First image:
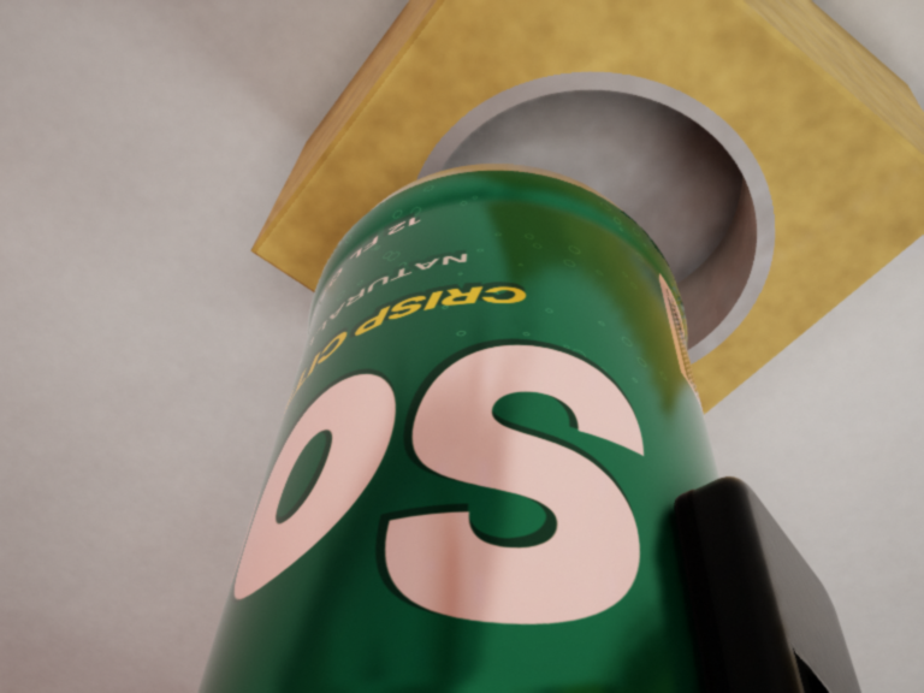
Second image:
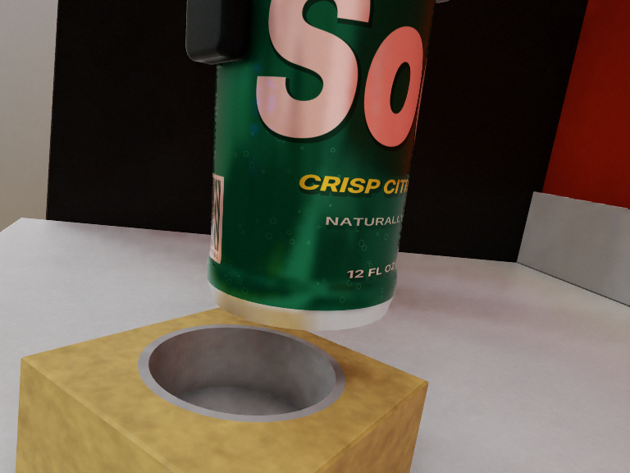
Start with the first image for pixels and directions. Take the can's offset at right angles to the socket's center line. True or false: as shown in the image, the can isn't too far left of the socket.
False

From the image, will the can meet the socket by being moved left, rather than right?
No

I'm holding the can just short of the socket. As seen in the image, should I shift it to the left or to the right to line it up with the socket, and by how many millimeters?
To the right, 13.4 mm

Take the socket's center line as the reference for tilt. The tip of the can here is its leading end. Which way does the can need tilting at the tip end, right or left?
Right

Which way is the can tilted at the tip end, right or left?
Left

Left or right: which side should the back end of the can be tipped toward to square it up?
Left
